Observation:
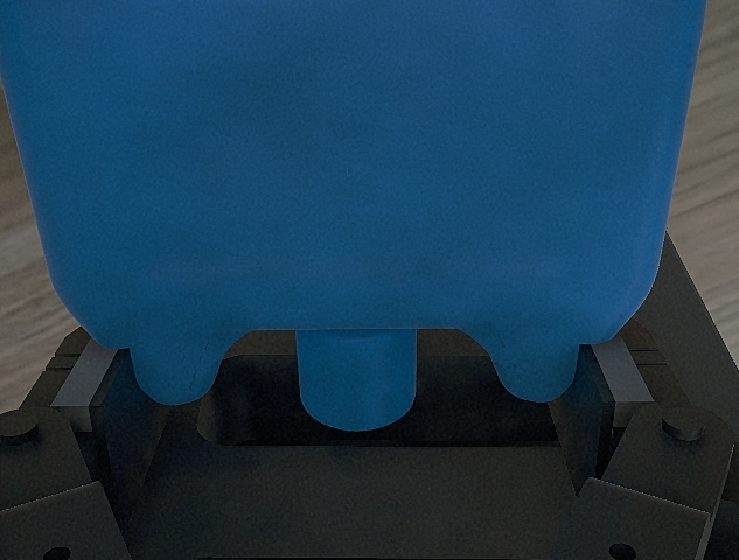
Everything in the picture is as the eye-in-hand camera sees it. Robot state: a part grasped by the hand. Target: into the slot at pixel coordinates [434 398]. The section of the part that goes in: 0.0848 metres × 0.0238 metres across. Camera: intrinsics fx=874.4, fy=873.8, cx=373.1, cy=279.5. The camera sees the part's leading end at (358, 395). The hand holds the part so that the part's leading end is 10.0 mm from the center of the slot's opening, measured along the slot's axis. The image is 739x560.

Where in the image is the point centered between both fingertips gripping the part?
(358, 340)
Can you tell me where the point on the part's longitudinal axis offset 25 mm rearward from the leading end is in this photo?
(355, 268)
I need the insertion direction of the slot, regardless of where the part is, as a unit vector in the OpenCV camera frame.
[0.00, 0.82, 0.57]
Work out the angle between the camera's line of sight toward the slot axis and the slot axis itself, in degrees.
48
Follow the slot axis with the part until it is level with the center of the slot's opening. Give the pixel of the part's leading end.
(358, 438)
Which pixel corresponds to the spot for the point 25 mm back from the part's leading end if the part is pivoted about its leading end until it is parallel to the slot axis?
(356, 272)
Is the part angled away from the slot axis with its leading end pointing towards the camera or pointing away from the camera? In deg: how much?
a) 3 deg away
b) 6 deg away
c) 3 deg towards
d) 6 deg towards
c
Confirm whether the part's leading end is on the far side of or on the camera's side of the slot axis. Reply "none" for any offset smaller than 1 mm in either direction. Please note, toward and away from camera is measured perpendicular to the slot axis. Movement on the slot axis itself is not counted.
camera's side
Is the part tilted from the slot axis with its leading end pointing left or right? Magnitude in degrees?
1 deg right
